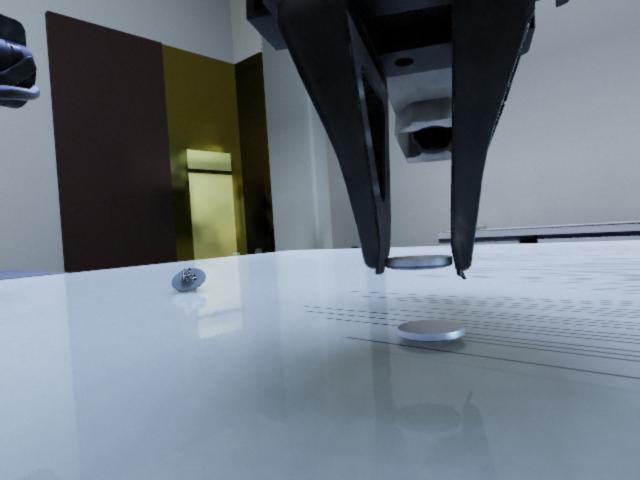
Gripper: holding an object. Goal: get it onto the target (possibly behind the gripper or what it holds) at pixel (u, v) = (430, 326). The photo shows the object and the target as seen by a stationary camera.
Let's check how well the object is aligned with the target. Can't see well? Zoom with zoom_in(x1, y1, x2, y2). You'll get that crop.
zoom_in(330, 190, 490, 350)
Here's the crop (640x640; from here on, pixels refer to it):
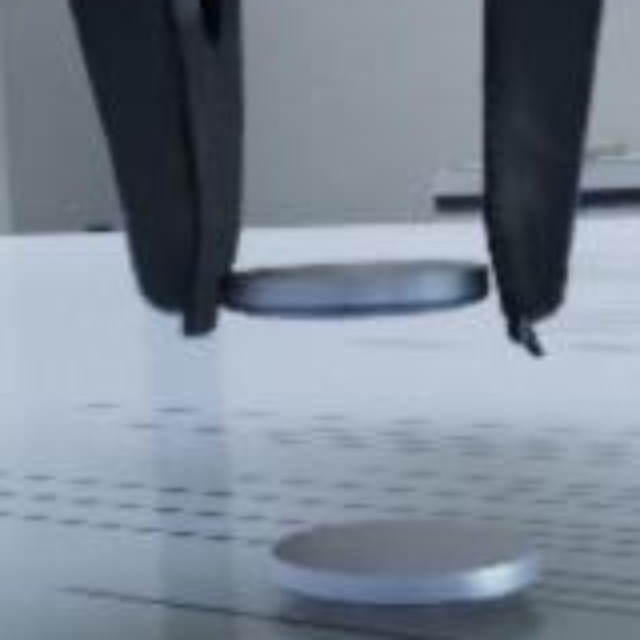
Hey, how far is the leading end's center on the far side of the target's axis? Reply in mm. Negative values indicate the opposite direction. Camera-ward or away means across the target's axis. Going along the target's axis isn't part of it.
-2.0
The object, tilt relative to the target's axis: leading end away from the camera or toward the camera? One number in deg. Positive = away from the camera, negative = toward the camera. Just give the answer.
-0.8
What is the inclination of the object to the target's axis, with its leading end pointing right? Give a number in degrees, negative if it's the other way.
-0.5
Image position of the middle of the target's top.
[401, 544]
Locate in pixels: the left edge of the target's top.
[267, 547]
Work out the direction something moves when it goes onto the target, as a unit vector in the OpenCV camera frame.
[0.07, 1.00, 0.02]
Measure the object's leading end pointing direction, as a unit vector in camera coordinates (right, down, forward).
[0.05, 1.00, 0.01]
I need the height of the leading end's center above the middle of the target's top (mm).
18.2 mm
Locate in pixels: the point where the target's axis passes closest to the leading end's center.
[386, 307]
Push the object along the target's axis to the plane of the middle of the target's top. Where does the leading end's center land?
[368, 551]
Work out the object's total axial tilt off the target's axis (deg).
1.0°
